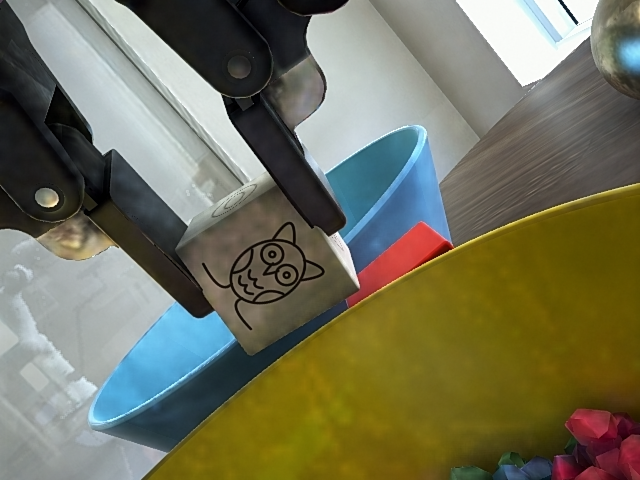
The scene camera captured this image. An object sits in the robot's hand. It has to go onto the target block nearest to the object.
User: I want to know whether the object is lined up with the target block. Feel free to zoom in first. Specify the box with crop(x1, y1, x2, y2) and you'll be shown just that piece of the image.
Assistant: crop(140, 110, 510, 480)
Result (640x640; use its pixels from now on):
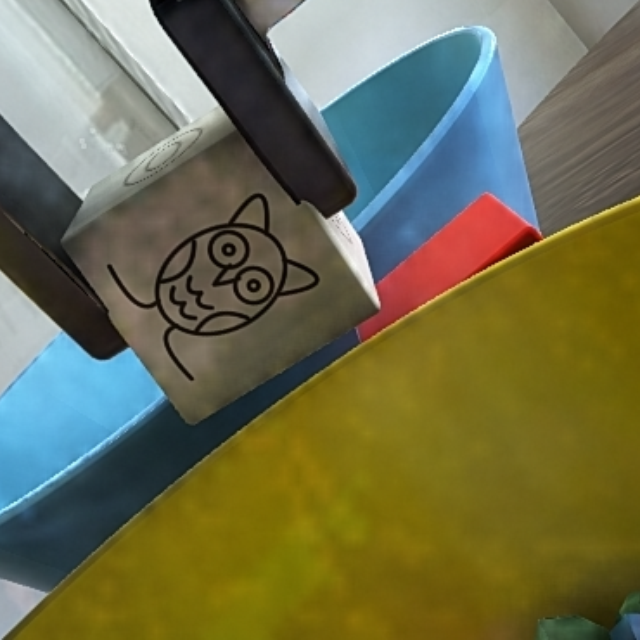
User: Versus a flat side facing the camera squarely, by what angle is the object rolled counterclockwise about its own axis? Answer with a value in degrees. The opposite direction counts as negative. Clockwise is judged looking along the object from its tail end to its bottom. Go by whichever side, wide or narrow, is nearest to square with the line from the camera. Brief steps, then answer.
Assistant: Across its bottom, its midline runs from [195, 383] to [373, 274]
Square to the camera, that would run from [196, 390] to [369, 269]
So it's rolled about 11° clockwise
So: -11
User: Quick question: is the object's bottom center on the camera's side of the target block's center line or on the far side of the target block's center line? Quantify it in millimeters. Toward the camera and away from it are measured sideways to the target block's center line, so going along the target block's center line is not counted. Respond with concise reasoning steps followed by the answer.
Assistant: Bottom at [283, 329], target block at [430, 269]
Gap along the axis ≈ 8.4 mm
Pushed straight on, it lands at [322, 372]
Its miss has a component of 3.7 px towards the camera
Scale that way ≈ 1.95 px/mm
Offset = 3.7 / 1.95 = 1.9 mm
So: 1.9 mm to the camera's side
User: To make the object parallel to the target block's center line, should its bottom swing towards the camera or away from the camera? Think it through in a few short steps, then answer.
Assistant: If it were straight, the object would be seen about 77° from end-on
It's seen about 72° from end-on
Its tail end leans 77 - 72 = 5° towards the camera, so its bottom points away from the camera
So: towards
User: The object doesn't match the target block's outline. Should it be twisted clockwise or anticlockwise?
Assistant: anticlockwise
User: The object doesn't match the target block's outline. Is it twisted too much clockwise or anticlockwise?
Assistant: clockwise
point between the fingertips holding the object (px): [222, 240]
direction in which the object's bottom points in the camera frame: [0.54, 0.80, 0.26]
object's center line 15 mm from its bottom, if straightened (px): [211, 251]
